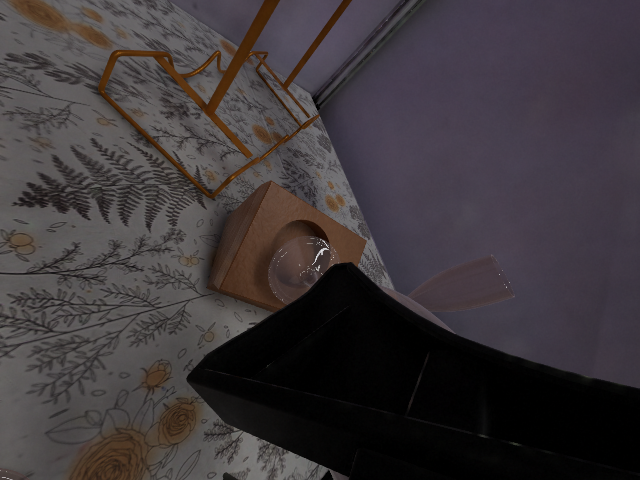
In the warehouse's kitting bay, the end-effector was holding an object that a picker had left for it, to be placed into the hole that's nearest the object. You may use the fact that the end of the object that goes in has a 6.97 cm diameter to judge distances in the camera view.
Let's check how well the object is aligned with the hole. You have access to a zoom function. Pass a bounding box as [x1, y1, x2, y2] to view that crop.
[210, 190, 390, 370]
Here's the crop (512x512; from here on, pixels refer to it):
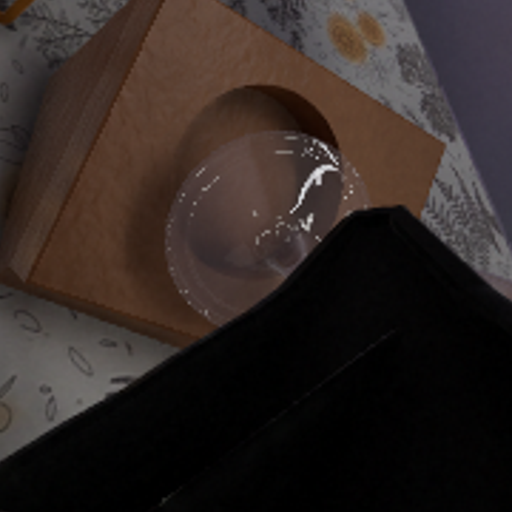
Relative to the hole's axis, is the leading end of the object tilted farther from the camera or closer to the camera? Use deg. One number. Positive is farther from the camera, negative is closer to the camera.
+12
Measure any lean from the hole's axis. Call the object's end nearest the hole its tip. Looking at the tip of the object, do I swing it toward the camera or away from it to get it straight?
Toward
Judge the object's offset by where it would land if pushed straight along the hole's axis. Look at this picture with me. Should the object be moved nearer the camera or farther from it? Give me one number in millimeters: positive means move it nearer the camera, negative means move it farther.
-6.7 mm
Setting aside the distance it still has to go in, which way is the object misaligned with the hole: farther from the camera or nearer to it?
Nearer
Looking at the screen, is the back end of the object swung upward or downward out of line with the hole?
downward
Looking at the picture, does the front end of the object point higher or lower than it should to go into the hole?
higher
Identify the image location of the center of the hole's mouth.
[262, 182]
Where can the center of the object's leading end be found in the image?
[272, 233]
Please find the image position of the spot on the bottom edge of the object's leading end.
[241, 330]
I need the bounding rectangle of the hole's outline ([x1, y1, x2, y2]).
[169, 84, 343, 280]
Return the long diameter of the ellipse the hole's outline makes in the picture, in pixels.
197 px
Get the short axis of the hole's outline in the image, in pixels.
172 px
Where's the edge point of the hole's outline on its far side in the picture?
[340, 202]
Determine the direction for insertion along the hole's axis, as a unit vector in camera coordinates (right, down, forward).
[-0.54, -0.03, 0.84]
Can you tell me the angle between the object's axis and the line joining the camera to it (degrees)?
24°
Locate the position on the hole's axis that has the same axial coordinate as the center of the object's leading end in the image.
[300, 188]
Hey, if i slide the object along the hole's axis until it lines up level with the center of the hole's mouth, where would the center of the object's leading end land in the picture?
[236, 223]
